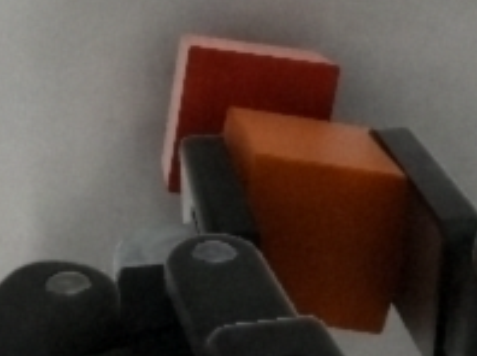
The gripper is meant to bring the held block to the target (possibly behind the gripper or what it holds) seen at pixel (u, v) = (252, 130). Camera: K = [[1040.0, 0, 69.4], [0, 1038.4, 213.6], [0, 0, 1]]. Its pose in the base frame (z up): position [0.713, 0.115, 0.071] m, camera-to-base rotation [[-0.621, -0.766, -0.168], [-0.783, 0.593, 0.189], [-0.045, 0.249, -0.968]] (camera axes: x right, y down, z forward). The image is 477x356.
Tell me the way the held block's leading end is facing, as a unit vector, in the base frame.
[0.13, -0.04, -0.99]
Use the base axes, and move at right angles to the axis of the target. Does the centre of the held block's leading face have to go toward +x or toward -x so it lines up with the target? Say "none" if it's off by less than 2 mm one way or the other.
+x
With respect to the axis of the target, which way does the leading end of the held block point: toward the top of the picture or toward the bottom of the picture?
Up
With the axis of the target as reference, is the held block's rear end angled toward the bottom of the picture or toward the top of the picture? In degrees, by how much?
7° down
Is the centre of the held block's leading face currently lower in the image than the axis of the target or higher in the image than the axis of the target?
Lower
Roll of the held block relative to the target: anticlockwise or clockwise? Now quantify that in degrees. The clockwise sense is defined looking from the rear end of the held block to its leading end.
2° clockwise
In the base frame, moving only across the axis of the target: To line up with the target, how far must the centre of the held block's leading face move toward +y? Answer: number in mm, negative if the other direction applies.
-1
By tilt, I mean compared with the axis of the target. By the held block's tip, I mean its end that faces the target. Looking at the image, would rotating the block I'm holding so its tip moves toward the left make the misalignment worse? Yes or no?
Yes
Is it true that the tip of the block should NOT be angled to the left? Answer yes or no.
yes
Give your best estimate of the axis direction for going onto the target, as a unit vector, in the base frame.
[0.00, 0.00, -1.00]
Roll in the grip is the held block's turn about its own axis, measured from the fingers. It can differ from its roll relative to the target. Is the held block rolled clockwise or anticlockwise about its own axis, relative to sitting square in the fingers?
Clockwise
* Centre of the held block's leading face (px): (286, 188)
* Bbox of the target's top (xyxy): [165, 44, 343, 213]
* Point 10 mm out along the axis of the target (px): (260, 141)
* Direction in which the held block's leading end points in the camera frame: [0.00, -0.37, 0.93]
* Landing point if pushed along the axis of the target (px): (283, 184)
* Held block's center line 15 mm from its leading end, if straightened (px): (301, 210)
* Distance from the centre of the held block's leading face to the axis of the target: 11 mm
